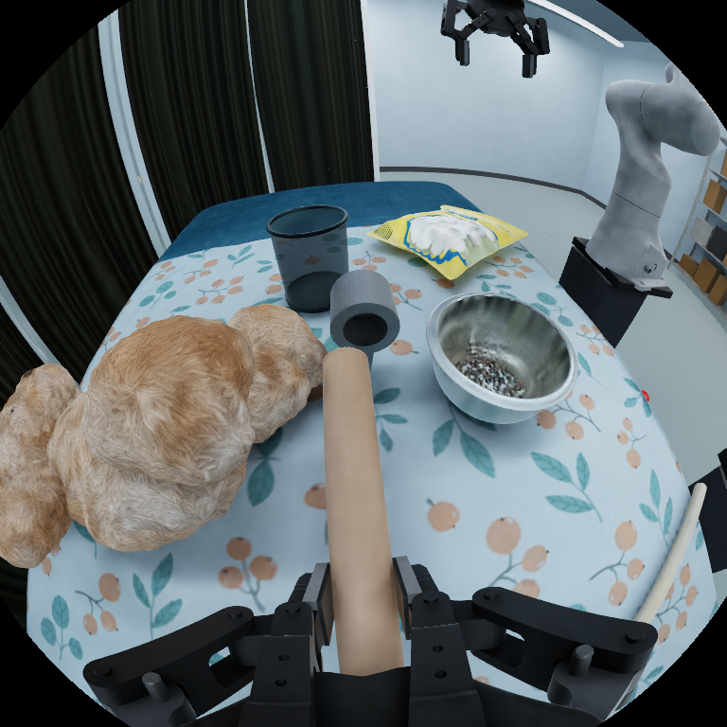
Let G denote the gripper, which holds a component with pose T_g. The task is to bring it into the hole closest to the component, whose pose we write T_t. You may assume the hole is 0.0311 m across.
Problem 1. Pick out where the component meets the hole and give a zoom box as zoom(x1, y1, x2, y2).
zoom(200, 240, 480, 520)
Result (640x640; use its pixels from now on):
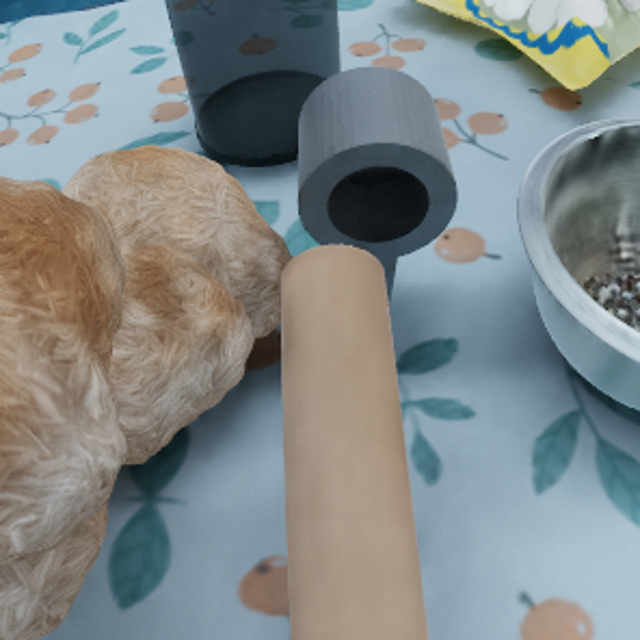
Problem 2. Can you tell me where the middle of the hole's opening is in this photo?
x=378, y=206
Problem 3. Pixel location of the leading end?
x=332, y=276
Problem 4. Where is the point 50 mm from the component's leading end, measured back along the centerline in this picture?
x=344, y=453
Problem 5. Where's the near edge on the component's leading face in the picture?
x=328, y=242
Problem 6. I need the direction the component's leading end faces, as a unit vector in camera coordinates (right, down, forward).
[-0.09, -0.79, 0.61]
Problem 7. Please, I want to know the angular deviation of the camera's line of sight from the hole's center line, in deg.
43 degrees
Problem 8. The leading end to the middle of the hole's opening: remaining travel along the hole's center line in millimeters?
32.8 mm
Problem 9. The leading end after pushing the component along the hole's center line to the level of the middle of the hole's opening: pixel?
x=329, y=193
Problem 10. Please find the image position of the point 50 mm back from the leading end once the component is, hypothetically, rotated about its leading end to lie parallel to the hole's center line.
x=341, y=448
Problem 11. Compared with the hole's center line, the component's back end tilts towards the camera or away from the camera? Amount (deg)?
Away, 3 degrees
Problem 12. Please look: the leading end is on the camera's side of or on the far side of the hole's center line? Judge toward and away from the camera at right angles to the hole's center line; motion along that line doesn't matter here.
Camera's side
